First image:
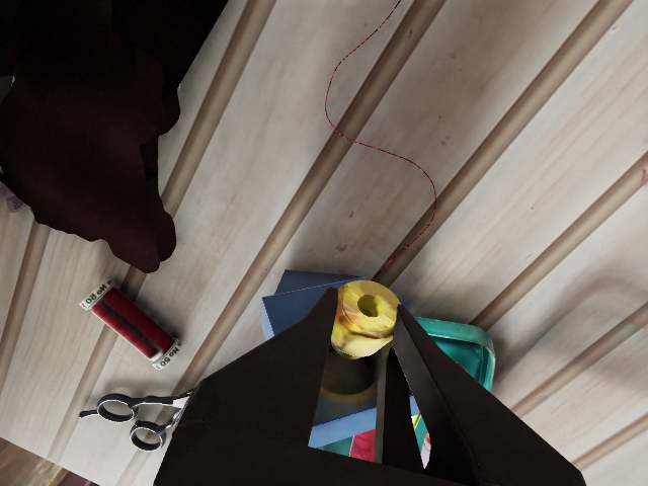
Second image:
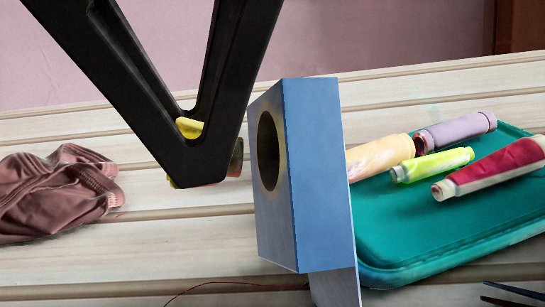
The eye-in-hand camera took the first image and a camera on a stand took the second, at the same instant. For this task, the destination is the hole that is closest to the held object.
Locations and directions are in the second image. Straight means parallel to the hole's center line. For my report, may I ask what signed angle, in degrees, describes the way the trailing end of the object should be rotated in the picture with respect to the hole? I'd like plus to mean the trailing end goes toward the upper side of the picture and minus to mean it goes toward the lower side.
-7°
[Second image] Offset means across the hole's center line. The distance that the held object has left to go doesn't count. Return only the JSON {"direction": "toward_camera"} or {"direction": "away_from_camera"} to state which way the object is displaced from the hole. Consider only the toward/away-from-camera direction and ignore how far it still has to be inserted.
{"direction": "away_from_camera"}
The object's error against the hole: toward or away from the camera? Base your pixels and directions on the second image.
Away
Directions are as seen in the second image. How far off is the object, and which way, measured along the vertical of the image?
1 mm toward the bottom
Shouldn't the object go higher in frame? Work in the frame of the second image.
Yes
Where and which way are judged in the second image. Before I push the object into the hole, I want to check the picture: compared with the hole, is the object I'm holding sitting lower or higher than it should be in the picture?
lower
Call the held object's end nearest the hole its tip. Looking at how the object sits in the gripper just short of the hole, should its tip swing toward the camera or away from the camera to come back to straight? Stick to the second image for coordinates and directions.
Its tip should swing 6° away from the camera.
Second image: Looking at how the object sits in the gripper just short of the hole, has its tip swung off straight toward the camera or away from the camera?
Its tip has swung 6° toward the camera.
